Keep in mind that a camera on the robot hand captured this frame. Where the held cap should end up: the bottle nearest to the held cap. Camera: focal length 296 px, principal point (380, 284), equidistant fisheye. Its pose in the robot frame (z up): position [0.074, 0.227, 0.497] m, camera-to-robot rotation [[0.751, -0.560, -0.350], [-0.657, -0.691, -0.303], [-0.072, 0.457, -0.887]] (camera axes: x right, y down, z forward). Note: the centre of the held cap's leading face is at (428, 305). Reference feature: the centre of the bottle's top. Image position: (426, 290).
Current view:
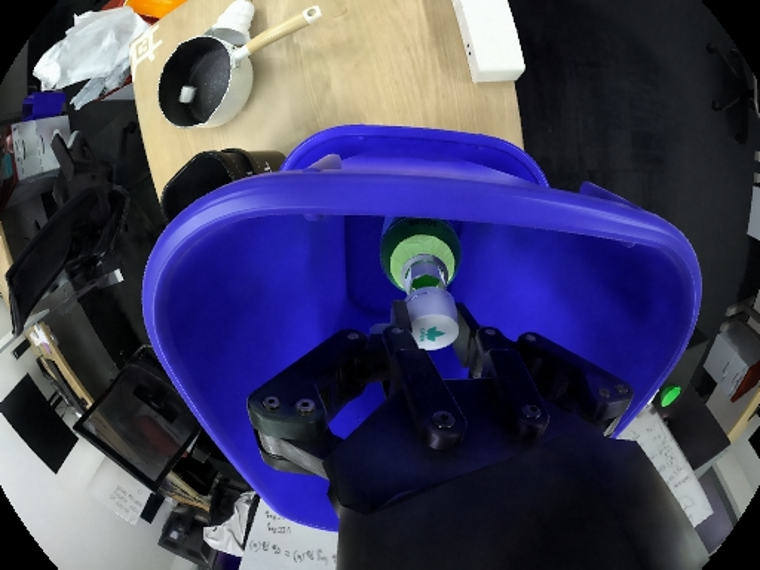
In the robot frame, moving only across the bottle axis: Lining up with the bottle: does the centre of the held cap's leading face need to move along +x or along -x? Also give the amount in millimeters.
+x, 1.1 mm

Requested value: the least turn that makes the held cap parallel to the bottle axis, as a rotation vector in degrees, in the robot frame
[-13, 8, 0]

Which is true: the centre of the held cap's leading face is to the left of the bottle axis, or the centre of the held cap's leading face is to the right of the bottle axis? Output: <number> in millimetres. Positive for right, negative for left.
0.1

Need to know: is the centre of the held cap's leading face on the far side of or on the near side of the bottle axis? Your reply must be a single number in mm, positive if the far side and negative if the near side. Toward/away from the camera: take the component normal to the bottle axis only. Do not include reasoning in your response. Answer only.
2.3

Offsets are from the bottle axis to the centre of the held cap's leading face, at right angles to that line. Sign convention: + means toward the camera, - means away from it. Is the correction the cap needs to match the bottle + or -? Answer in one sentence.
The correction is +.

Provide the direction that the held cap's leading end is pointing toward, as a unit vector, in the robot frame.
[0.13, 0.22, -0.97]

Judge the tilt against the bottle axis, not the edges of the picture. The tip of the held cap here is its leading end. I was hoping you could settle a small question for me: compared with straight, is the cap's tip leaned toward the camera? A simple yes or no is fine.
Yes

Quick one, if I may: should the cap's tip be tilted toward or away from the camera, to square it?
Away

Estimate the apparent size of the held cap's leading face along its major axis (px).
52 px

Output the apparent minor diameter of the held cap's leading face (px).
36 px

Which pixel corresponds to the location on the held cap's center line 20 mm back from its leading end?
(432, 333)

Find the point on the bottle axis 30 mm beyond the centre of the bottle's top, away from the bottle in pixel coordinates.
(430, 318)

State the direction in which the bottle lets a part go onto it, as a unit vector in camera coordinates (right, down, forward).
[0.07, -0.46, 0.89]

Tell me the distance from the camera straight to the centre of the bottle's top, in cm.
17.9 cm

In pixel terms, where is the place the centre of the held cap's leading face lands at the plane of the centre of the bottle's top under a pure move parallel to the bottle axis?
(427, 294)

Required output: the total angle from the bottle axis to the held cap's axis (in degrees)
15°
